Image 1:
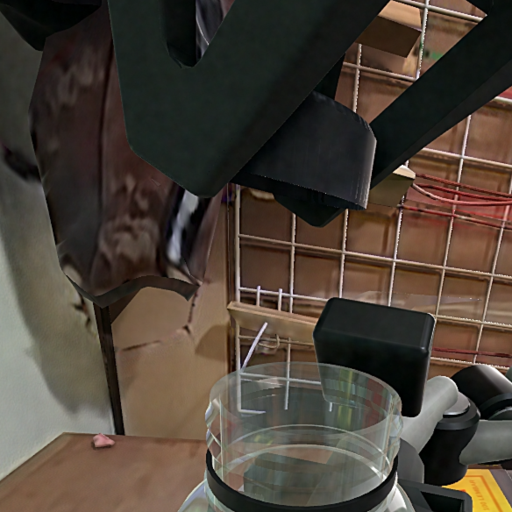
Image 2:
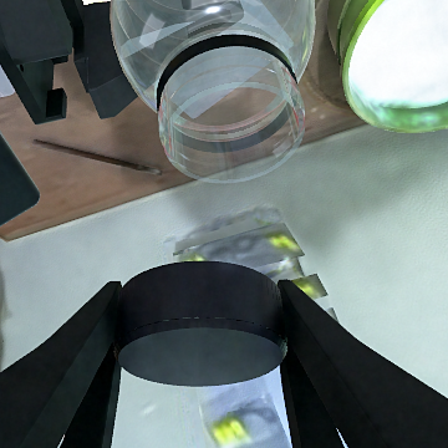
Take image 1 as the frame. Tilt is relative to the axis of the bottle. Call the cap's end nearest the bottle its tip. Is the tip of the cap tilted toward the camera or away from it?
toward
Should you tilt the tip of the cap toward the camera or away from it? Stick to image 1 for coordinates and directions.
away
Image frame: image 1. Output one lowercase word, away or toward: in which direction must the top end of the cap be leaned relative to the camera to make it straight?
toward
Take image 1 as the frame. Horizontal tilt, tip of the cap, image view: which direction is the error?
Left
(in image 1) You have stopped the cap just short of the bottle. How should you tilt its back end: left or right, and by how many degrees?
Left, 4°
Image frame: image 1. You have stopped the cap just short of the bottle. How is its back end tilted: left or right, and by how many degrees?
Right, 4°
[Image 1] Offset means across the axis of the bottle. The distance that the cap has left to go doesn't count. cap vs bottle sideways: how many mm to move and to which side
9 mm, right
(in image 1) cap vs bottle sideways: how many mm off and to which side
9 mm, left
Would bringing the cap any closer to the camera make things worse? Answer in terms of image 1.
No
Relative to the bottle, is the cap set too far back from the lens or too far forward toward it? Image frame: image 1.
Too far back from the lens, 19 mm.
